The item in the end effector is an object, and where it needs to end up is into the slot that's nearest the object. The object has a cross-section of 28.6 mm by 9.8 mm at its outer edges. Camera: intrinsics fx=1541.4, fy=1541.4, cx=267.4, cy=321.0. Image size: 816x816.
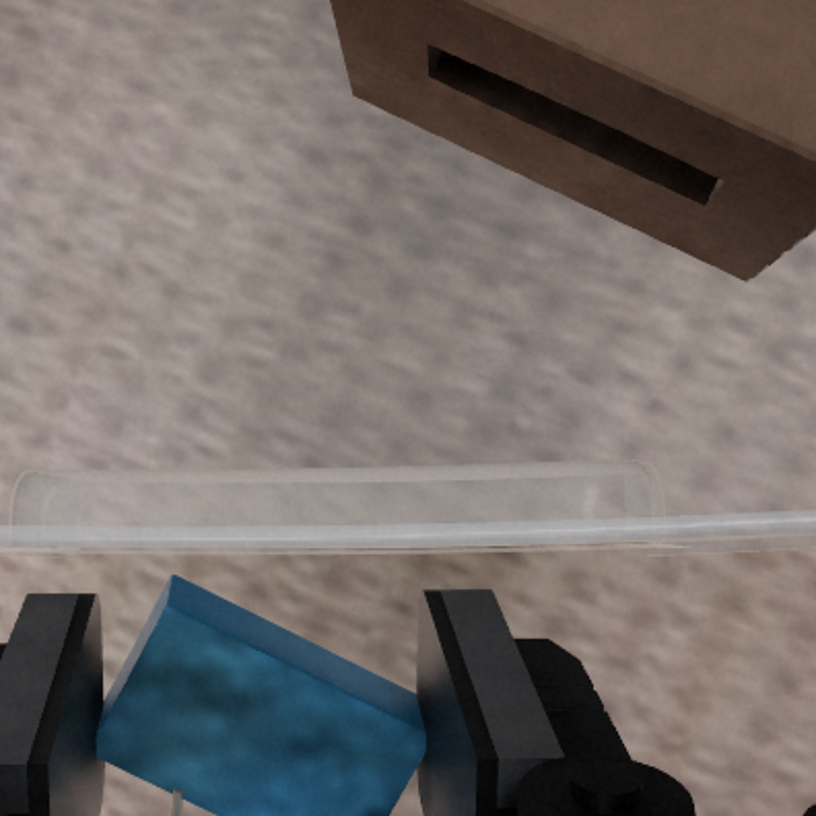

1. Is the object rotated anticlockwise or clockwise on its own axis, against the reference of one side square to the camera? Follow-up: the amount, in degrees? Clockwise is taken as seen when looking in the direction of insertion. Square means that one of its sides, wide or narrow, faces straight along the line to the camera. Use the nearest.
12° clockwise

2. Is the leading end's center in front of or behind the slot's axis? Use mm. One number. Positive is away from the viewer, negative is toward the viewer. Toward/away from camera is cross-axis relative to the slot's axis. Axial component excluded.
0.2

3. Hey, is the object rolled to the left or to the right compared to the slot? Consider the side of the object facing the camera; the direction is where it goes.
right

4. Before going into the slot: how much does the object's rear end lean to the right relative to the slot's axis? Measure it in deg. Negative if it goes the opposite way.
-2

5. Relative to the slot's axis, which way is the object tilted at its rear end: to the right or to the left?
left

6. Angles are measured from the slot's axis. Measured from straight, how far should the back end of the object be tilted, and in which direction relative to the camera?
12°, toward the camera

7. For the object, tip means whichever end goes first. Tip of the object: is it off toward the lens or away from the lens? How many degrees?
Toward the lens, 12°

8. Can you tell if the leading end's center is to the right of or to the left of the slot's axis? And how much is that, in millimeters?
0.0 mm

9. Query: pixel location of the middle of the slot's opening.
(569, 125)

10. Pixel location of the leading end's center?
(301, 652)

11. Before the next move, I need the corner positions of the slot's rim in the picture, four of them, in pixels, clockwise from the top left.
(426, 41), (725, 180), (704, 205), (428, 77)

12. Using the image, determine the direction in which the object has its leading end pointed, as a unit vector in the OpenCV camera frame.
[0.46, -0.87, -0.16]

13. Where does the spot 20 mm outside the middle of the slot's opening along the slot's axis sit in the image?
(478, 304)

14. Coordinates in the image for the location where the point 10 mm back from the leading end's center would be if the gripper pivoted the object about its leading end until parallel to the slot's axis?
(254, 744)

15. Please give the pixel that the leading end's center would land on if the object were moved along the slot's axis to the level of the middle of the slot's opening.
(568, 125)

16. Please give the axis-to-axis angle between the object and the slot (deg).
12
